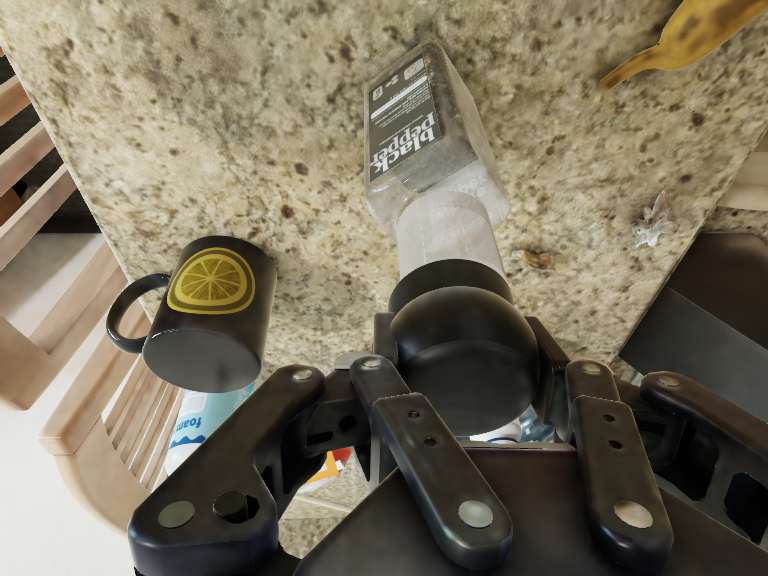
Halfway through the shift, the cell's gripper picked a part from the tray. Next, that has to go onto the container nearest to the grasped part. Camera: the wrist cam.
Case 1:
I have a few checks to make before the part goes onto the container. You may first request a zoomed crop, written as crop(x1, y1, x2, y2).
crop(390, 220, 650, 480)
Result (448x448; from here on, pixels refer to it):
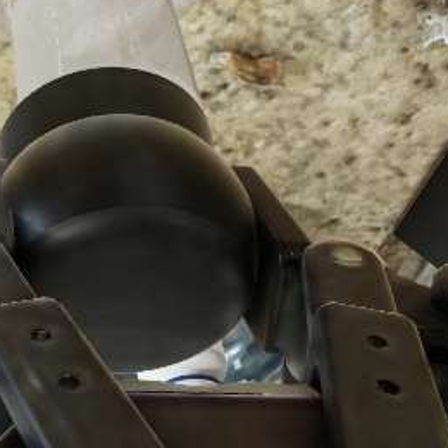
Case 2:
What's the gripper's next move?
Swing the part's tail end 9° to the far side, pivoting on its leading end. Move the part 3 mm right. Then slide it straight on.
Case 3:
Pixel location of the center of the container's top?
(111, 130)
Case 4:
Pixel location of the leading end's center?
(102, 153)
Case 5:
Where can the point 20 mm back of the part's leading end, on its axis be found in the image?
(113, 217)
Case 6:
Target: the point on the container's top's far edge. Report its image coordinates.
(120, 186)
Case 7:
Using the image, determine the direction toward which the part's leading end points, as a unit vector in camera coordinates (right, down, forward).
[0.00, -0.62, 0.78]
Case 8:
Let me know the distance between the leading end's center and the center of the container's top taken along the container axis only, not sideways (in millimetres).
6
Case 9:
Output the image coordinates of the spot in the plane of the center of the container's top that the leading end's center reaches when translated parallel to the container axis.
(99, 133)
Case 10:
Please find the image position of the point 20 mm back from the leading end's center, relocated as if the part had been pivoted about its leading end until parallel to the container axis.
(114, 226)
